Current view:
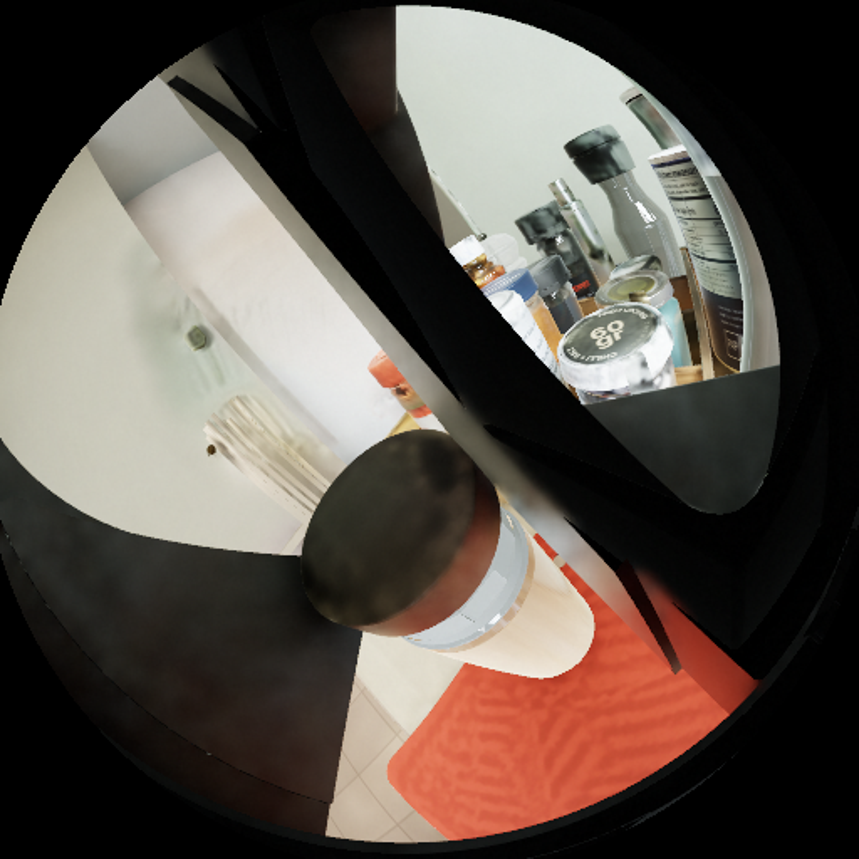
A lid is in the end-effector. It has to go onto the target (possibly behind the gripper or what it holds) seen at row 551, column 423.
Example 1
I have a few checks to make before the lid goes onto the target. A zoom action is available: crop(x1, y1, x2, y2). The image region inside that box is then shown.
crop(240, 370, 580, 710)
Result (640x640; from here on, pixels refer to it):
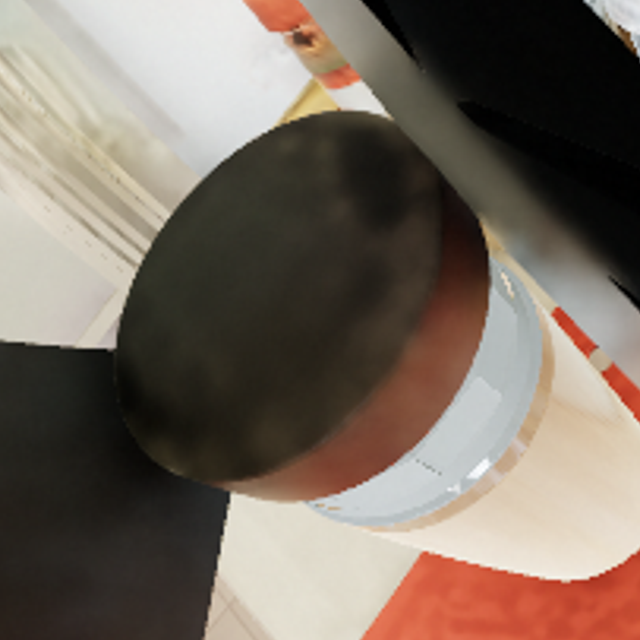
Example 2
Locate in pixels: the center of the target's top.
(345, 341)
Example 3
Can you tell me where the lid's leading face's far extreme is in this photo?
(225, 247)
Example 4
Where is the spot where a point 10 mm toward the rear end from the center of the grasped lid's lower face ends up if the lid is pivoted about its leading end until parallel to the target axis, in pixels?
(257, 272)
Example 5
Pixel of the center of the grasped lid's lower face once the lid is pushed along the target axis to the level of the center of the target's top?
(343, 340)
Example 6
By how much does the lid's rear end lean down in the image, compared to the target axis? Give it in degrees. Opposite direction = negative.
+3
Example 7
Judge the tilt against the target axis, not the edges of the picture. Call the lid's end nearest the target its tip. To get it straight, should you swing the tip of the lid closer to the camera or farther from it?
closer
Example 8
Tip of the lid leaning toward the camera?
No
